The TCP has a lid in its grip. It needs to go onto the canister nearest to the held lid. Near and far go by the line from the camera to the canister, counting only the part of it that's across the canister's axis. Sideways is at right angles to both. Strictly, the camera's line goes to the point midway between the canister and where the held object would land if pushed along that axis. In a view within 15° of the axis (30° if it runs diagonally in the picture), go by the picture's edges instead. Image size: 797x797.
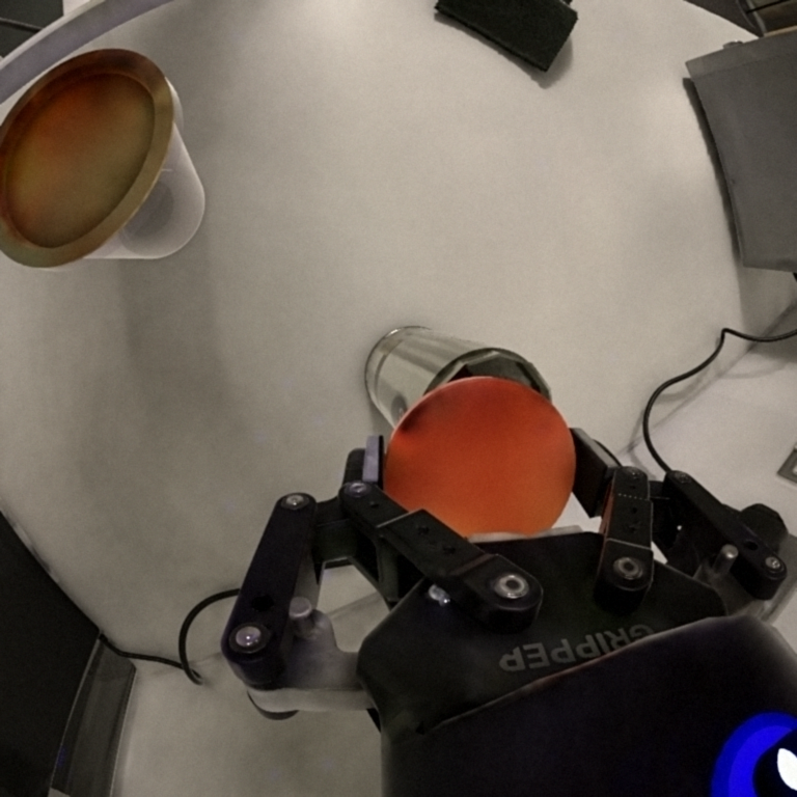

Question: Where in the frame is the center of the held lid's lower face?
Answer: (478, 471)
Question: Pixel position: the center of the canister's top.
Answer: (495, 428)
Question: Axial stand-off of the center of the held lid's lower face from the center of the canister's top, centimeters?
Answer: 2.5 cm
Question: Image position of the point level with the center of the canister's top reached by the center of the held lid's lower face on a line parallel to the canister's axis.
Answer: (454, 449)
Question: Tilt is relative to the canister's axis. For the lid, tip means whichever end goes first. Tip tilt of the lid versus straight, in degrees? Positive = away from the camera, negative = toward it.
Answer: +15°
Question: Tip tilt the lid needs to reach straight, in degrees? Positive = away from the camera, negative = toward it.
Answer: -15°
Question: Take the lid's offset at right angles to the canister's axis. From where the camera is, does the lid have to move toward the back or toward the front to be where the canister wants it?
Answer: back
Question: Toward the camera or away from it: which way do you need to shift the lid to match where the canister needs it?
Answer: Away
